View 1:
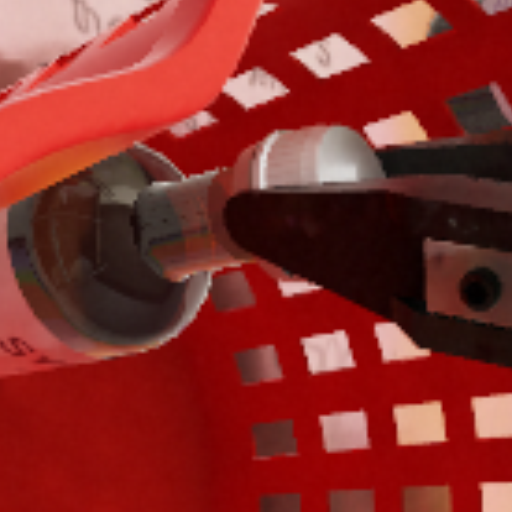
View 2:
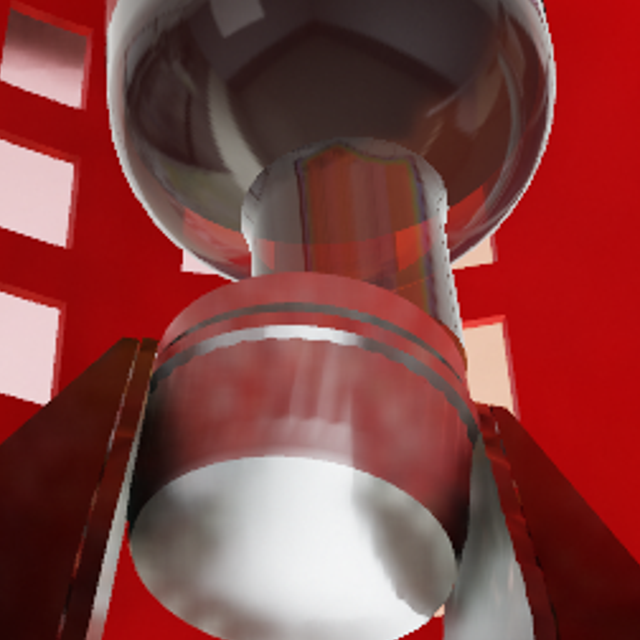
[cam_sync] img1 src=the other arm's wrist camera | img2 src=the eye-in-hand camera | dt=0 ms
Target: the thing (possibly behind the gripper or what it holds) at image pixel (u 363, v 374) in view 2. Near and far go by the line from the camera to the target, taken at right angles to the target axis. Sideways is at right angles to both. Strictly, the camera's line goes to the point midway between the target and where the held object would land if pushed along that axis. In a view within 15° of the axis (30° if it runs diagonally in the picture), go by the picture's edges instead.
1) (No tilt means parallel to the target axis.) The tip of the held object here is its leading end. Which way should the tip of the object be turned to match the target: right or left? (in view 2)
Left

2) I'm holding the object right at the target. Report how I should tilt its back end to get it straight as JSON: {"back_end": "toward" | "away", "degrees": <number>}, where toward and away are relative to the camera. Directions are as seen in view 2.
{"back_end": "away", "degrees": 2}

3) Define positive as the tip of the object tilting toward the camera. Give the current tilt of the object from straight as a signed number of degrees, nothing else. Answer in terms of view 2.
-2

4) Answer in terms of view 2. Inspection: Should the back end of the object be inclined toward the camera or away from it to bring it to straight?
The back end should be inclined 2° away from the camera.

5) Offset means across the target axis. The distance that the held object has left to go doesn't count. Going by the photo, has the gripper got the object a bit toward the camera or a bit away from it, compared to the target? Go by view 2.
A bit toward the camera, 2.6 mm.

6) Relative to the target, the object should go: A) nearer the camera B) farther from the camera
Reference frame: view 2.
B

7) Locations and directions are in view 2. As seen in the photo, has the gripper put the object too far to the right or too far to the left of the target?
It has put it too far to the left.

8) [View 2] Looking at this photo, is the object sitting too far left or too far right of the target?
It's sitting too far left.
